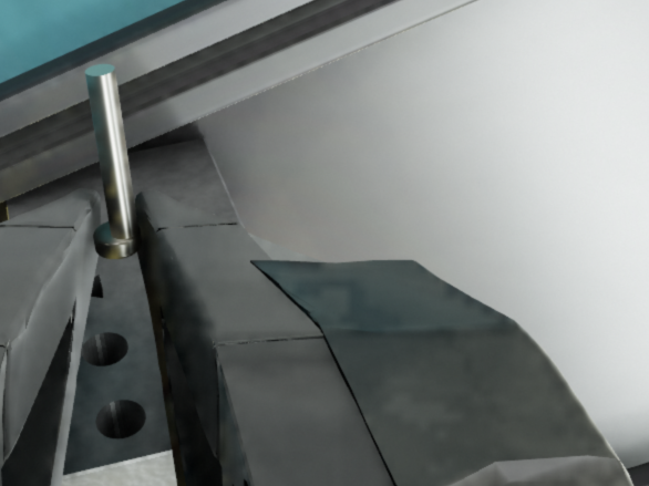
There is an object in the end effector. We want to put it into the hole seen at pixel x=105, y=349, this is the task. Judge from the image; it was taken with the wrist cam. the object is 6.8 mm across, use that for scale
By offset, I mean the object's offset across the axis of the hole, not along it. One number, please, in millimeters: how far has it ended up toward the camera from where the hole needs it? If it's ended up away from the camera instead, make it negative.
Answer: +5 mm

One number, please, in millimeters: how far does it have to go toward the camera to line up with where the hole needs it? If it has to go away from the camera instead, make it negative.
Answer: -5 mm

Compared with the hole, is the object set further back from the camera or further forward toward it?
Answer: Further forward

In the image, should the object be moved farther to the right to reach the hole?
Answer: No

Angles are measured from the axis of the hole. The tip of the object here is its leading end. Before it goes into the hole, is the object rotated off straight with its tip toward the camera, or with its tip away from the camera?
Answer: It's rotated with its tip toward the camera.
